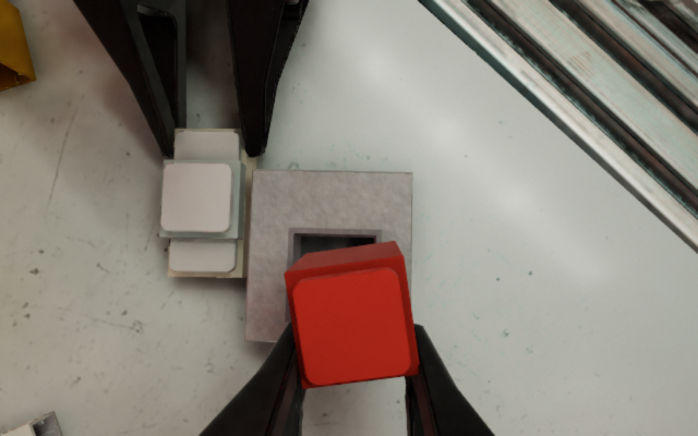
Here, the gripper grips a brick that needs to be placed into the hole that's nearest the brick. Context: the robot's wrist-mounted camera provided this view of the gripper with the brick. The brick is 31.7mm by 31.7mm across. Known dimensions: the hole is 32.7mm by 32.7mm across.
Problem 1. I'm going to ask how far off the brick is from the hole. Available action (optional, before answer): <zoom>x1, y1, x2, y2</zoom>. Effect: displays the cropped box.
<zoom>250, 190, 490, 430</zoom>
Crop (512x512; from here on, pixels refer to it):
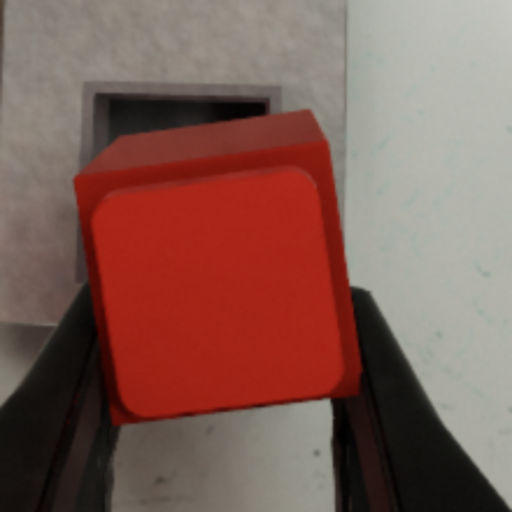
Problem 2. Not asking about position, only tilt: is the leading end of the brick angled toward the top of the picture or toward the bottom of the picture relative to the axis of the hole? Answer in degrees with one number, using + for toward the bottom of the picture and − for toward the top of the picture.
-8.2
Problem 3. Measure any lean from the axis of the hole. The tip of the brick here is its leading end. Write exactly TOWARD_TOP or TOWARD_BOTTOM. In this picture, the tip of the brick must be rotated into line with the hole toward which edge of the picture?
TOWARD_BOTTOM
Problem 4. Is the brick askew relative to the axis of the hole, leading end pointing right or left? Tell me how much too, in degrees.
1.6 degrees right
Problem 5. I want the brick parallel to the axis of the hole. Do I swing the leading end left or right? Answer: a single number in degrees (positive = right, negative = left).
-1.6
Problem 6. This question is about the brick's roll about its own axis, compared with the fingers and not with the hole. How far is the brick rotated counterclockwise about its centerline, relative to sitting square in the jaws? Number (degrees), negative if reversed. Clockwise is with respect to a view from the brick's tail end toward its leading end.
10.2
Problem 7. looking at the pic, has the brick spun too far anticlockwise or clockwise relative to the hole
anticlockwise
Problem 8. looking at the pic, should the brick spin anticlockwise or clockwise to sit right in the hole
clockwise
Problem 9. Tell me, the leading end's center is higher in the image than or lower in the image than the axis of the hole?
Lower
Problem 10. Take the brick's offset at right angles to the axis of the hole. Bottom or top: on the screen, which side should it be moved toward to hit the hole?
top
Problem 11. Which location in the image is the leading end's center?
(228, 218)
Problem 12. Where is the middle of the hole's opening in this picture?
(179, 183)
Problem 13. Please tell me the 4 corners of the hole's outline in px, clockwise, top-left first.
(94, 92), (270, 97), (266, 276), (87, 271)
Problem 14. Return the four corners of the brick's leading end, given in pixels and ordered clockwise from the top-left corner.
(118, 136), (311, 108), (339, 300), (147, 325)
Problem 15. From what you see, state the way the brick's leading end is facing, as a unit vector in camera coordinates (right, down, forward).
[0.05, -0.05, 1.00]
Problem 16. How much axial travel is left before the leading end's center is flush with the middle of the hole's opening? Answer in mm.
Can't tell exactly when looking along the axis: about 11 to 30 mm. A look from the side would help.
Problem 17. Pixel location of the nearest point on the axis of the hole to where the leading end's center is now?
(172, 187)
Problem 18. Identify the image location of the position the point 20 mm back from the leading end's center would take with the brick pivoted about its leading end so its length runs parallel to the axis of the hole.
(228, 228)
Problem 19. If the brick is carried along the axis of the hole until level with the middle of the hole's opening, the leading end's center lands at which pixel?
(229, 210)
